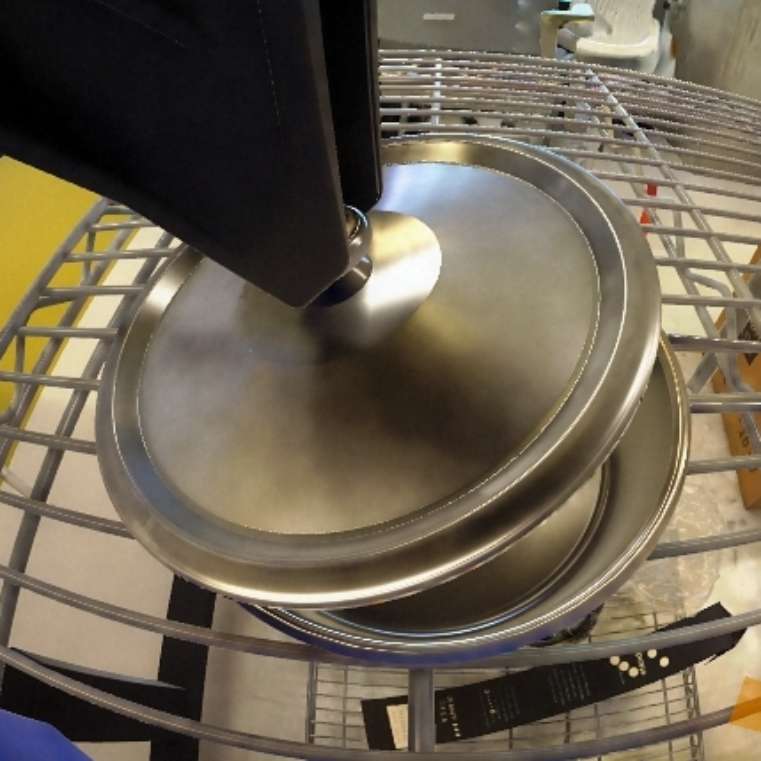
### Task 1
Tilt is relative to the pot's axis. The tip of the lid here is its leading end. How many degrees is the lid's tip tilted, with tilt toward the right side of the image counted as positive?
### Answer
13°
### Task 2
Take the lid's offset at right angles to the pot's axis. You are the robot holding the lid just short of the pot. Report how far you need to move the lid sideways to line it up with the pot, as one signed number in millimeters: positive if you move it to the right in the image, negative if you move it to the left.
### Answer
+12.1 mm
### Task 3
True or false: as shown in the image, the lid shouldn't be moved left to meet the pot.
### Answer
True
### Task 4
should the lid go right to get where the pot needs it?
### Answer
yes
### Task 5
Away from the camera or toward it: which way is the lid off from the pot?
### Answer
away
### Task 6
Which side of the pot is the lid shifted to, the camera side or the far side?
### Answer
The far side, 6.3 mm.
